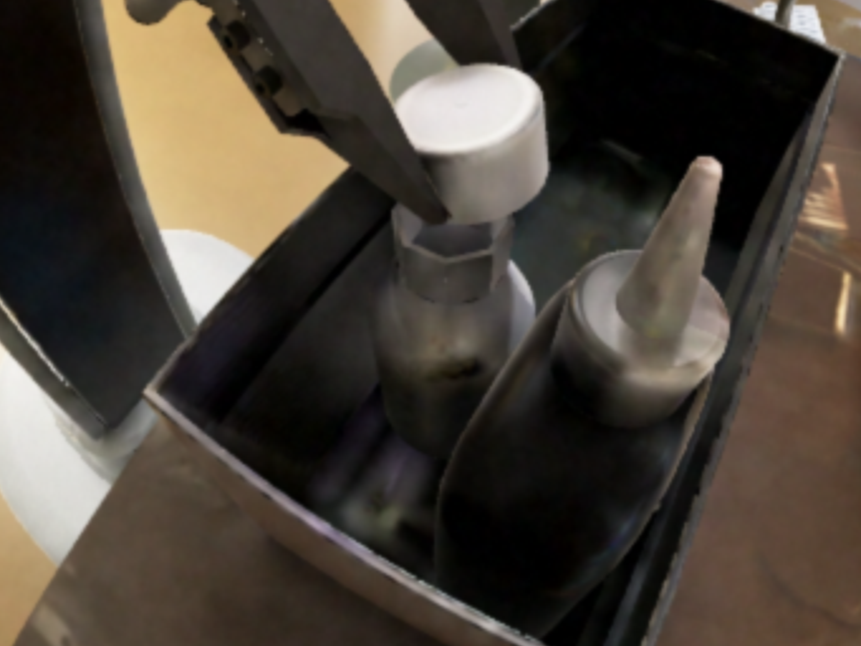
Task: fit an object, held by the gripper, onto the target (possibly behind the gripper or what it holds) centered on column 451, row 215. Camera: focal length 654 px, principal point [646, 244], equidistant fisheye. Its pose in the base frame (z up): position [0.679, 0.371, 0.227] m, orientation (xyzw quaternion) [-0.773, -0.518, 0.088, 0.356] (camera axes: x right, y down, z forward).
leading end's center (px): [476, 173]

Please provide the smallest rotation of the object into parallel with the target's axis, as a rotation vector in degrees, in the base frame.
[-12, 6, 0]

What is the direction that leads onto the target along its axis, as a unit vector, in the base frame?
[0.00, 0.00, -1.00]
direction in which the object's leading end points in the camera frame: [0.00, 0.66, 0.75]
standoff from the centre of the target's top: 6 mm

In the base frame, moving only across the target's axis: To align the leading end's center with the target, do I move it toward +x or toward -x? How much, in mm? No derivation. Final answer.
+x, 5 mm

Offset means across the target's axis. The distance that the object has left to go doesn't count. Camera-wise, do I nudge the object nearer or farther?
nearer

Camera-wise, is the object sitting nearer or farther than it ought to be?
farther

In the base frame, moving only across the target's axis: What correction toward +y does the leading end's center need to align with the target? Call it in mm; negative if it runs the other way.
-7
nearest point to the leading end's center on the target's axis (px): [452, 195]

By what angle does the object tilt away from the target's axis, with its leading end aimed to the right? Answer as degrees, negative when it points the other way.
13

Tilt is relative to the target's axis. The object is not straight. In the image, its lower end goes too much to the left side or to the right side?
right
